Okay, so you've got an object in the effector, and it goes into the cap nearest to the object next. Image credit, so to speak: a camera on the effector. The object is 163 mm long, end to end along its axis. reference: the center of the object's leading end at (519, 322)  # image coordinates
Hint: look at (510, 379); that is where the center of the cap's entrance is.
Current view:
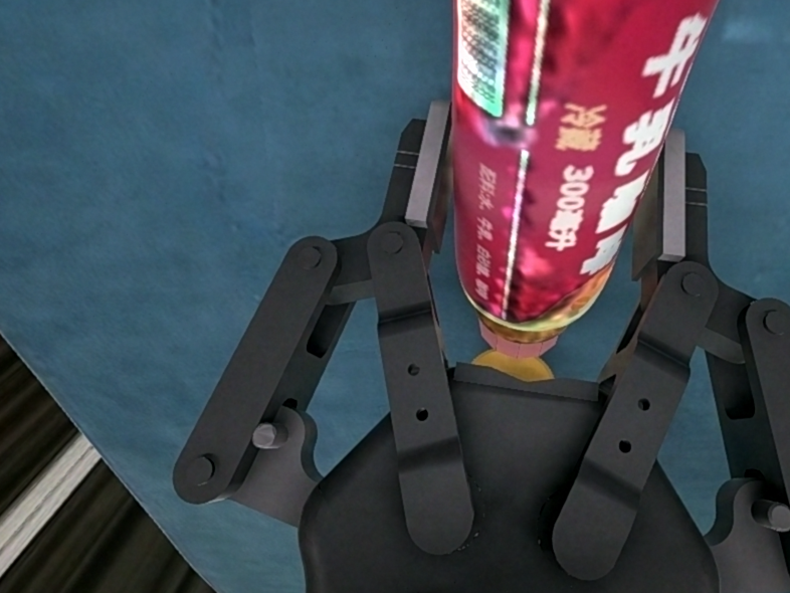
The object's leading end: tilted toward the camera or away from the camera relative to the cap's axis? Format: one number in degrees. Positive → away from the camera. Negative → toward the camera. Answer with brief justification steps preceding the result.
If it were straight, the object would be seen about 48° from end-on
It's seen about 32° from end-on
Its tail end leans 48 - 32 = 16° toward the camera, so its leading end points away from the camera
So: +16
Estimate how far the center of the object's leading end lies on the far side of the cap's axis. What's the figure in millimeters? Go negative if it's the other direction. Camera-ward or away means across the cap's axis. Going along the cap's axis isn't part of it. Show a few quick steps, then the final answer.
Leading end at (519, 322), cap at (510, 379)
Gap along the axis ≈ 29.8 mm
Pushed straight in, it lands at (512, 373)
Its miss has a component of 6.0 px away from the camera
Scale that way ≈ 1.8 px/mm
Offset = 6.0 / 1.8 = 3.3 mm
So: +3.3
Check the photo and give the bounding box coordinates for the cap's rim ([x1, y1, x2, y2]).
[470, 349, 550, 412]
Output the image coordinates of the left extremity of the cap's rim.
(471, 372)
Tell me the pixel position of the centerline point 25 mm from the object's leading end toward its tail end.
(526, 285)
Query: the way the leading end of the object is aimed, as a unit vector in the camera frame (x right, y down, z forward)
[-0.05, 0.64, 0.77]
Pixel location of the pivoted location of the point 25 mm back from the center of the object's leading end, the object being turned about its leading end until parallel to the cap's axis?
(526, 272)
